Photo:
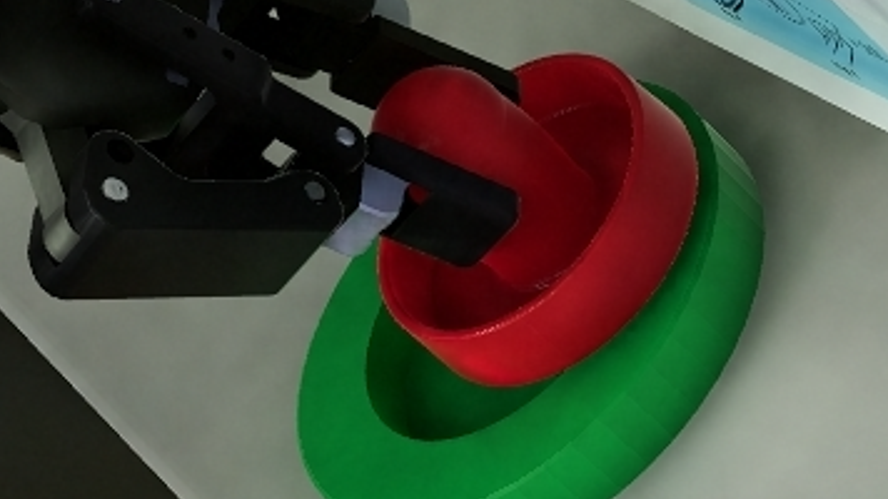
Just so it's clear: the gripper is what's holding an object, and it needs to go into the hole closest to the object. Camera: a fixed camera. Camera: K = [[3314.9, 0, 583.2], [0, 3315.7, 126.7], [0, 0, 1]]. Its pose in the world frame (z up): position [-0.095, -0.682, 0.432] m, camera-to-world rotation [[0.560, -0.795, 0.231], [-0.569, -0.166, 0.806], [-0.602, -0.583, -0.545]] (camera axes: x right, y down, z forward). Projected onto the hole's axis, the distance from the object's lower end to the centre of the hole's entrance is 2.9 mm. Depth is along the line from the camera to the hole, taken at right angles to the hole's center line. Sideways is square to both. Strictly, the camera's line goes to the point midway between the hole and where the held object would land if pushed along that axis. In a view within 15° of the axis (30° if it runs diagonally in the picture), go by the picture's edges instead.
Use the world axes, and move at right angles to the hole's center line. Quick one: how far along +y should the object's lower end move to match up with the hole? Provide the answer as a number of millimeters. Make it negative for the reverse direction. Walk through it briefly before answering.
Move down in the image ≈ 18.1 mm, along [-0.97, 0.23, 0.00]
Move farther from the camera ≈ 9.2 mm, along [0.23, 0.97, 0.00]
y: 18.1 × 0.23 + 9.2 × 0.97 = 13.1 mm
Final answer: +13.1

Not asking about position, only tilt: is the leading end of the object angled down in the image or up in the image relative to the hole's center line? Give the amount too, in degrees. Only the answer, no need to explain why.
up, 2°

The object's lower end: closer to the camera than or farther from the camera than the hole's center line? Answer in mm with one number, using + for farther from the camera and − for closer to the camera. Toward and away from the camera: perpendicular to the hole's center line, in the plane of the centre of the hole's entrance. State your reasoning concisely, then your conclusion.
Leading end at (563, 241), hole at (499, 293)
Gap along the axis ≈ 2.9 mm
Pushed straight in, it lands at (571, 248)
Its miss has a component of 23.3 px closer to the camera
Scale that way ≈ 2.53 px/mm
Offset = 23.3 / 2.53 = 9.2 mm
Final answer: -9.2

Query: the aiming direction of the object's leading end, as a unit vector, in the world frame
[0.05, 0.05, -1.00]

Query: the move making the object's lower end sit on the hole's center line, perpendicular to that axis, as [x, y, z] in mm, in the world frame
[-15.5, 13.1, 0.0]

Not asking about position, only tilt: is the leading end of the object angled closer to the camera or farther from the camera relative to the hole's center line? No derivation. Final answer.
farther

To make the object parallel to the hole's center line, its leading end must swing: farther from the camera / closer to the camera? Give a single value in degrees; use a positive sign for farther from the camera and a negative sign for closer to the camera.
-3

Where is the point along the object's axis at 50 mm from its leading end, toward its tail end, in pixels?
(420, 120)

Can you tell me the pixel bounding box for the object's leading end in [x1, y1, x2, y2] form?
[431, 98, 701, 389]

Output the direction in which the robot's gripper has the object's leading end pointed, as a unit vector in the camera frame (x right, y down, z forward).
[0.60, 0.53, 0.60]

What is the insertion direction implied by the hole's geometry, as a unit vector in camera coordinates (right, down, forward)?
[0.60, 0.58, 0.55]

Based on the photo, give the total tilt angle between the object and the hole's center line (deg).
4°

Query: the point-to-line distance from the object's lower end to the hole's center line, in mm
20.3 mm
